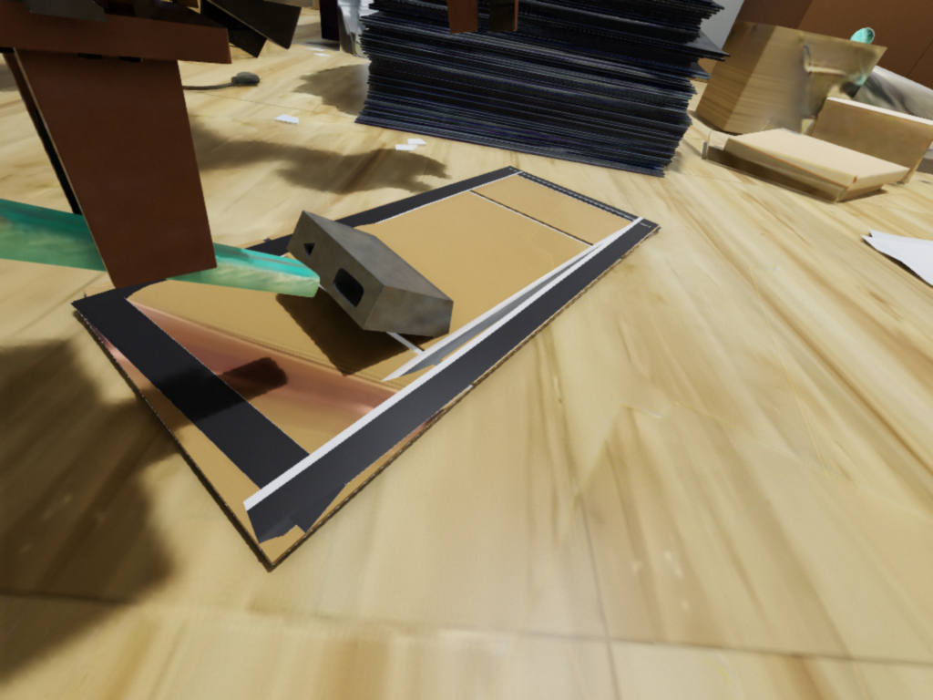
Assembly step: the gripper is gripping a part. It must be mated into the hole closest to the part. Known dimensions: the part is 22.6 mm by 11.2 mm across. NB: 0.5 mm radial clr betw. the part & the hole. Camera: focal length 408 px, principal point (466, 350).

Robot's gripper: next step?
Turn the part 6° clockwise, as seen from its tail end. Then push it straight in.
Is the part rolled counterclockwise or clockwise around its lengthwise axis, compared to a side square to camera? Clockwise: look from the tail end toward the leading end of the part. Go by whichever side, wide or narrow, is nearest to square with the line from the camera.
Clockwise
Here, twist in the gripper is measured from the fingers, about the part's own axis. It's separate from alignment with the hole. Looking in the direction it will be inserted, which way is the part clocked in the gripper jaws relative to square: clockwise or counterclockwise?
Counterclockwise
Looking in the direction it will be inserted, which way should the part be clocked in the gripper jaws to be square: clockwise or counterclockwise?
Clockwise
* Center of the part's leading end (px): (306, 278)
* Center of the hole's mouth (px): (347, 287)
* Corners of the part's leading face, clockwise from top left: (297, 258), (324, 277), (316, 299), (290, 279)
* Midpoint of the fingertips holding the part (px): (148, 246)
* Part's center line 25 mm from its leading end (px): (251, 269)
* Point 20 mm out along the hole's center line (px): (312, 280)
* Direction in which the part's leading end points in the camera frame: [0.54, 0.00, 0.84]
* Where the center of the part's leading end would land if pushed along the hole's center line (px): (348, 287)
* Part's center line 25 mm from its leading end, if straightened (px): (251, 267)
